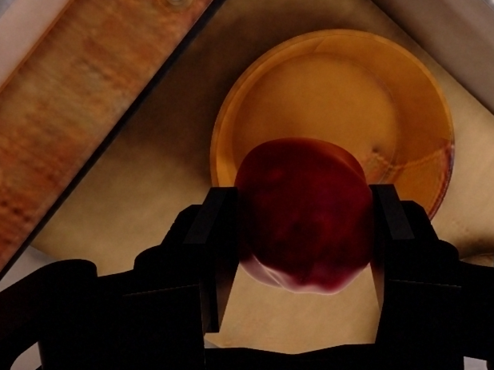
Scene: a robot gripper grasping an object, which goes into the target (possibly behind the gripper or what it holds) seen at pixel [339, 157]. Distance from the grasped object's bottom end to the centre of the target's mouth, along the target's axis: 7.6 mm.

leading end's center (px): [299, 197]
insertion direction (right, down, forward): [-0.26, -0.18, 0.95]
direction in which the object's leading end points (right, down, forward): [-0.18, -0.24, 0.96]
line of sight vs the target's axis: 20 degrees
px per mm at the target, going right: 3.0
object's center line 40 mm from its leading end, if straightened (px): [330, 244]
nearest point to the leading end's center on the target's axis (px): [345, 162]
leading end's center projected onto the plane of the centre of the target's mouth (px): [295, 190]
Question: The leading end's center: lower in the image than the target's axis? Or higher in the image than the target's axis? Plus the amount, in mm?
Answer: lower, 10.3 mm
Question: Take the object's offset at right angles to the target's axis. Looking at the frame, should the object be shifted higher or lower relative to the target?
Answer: Higher
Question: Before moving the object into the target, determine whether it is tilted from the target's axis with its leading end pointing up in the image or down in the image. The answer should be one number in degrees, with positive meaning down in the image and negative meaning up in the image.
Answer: -3
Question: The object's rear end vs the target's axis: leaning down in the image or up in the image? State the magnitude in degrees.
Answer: down, 3 degrees
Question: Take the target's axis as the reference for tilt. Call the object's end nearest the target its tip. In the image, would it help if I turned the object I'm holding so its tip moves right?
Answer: No
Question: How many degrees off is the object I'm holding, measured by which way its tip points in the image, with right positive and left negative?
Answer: 4°
